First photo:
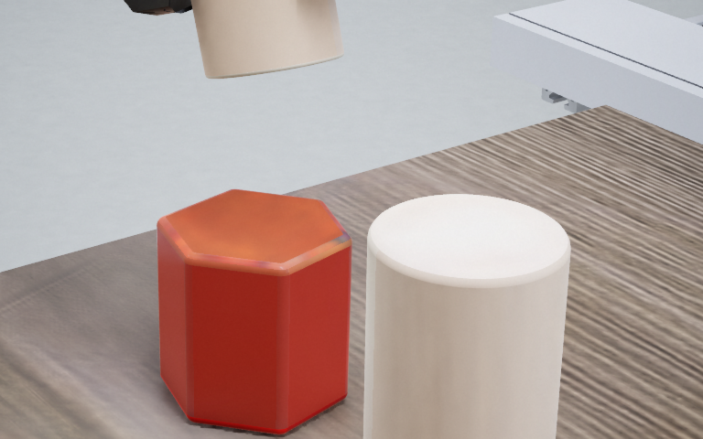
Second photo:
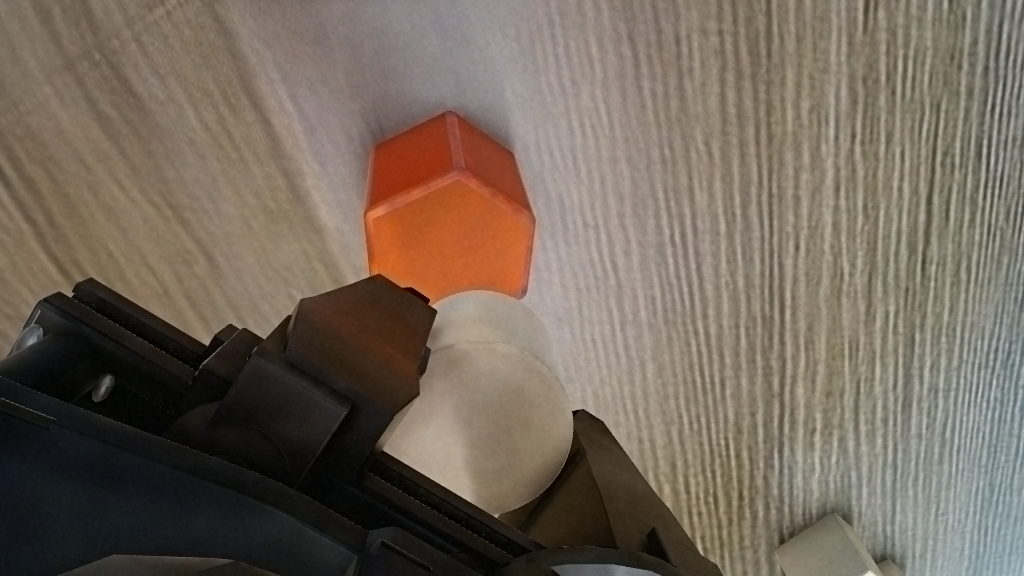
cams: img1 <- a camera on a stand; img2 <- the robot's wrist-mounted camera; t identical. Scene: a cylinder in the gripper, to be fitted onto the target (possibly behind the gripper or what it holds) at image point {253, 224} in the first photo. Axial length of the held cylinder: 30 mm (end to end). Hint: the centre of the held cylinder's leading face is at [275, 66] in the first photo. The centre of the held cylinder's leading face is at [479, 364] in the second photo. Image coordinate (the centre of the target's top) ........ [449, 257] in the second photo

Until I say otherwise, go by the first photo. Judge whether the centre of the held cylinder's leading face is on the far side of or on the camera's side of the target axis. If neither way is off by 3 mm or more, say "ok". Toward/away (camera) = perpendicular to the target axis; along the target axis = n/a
ok
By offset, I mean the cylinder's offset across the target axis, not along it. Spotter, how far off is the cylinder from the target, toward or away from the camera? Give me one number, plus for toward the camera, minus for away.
+1.3 mm
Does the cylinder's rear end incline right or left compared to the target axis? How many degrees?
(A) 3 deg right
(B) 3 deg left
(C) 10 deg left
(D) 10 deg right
C
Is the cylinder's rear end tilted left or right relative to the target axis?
left
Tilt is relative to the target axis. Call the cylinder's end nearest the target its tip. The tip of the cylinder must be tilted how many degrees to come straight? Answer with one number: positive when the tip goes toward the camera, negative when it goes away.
-15°
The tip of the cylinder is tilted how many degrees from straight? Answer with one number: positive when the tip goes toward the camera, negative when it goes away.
+15°
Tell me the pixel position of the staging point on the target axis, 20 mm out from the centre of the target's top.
[253, 138]
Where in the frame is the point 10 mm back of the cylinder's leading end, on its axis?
[267, 18]
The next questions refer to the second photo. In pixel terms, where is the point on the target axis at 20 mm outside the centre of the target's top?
[454, 305]
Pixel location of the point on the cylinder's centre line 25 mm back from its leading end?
[480, 418]
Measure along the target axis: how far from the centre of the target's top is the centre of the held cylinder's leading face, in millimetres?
36.3 mm
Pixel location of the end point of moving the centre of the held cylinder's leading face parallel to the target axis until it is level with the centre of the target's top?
[466, 267]
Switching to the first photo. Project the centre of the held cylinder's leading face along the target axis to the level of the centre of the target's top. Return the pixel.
[274, 227]
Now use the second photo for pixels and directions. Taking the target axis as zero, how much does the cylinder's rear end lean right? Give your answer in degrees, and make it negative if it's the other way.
-3
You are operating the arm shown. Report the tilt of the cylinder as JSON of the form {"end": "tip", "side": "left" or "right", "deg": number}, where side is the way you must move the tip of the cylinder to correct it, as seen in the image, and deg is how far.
{"end": "tip", "side": "left", "deg": 3}
